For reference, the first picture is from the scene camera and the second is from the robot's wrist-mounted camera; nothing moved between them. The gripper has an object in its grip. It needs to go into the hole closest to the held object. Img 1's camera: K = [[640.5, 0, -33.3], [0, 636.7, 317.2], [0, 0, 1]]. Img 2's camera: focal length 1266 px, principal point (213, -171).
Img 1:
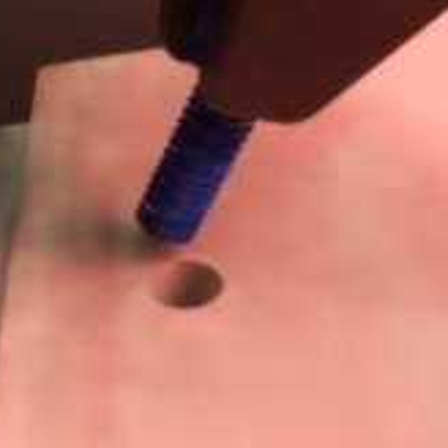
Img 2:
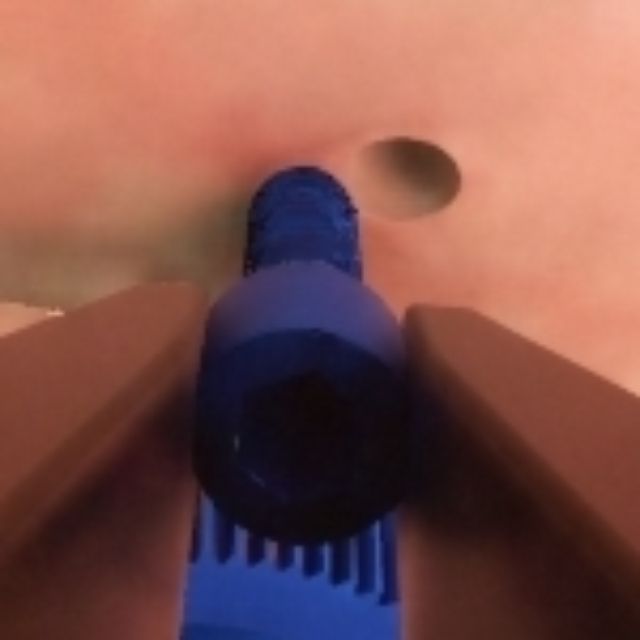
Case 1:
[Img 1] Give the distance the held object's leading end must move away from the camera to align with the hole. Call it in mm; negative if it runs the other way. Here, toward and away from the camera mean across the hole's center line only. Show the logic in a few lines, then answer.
Img 1: leading end at (163, 226), hole at (183, 283)
Img 2: leading end at (303, 218), hole at (400, 182)
Let g be the gap along the axis, d the offset away from img 1's camera, and s the offset to the right in img 1
s ≈ -2.4 mm
In img 1 it looks 7.2 mm out along the axis: 0.76 g + 0.65 d + 0.01 s = 7.2
In img 2 it looks -7.4 mm across the axis (right is positive): -0.92 d + 0.39 s = -7.4
Solving: g = 3.5 mm, d = 7.0 mm
Answer: -7.0

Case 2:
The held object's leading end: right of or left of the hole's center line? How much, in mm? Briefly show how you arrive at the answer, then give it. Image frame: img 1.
Leading end at (163, 226), hole at (183, 283)
Gap along the axis ≈ 3.6 mm
Pushed straight in, it lands at (163, 249)
Its miss has a component of 19.9 px left
Scale that way ≈ 8.26 px/mm
Offset = 19.9 / 8.26 = 2.4 mm
Answer: Left, 2.4 mm

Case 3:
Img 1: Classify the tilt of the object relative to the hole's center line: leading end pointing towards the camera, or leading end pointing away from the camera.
Towards

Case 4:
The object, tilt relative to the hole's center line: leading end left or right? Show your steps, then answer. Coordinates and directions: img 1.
Leading end at (163, 226)
10 mm back along its center line: (198, 156)
If it were straight, that would be at (162, 157)
The difference has a component of 36.0 px right
At about 8.97 px/mm, that's 36.0 / 8.97 = 4.0 mm
Its back end leans asin(4.0 / 10) = 24° that way, so its leading end points left
Answer: Left
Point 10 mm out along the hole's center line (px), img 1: (184, 215)
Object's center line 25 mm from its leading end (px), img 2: (301, 409)
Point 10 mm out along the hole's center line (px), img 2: (408, 291)
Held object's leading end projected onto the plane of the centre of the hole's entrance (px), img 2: (303, 181)

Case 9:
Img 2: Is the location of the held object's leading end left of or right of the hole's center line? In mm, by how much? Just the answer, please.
Left, 7.4 mm

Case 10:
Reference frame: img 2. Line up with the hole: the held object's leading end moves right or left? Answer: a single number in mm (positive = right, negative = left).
7.4
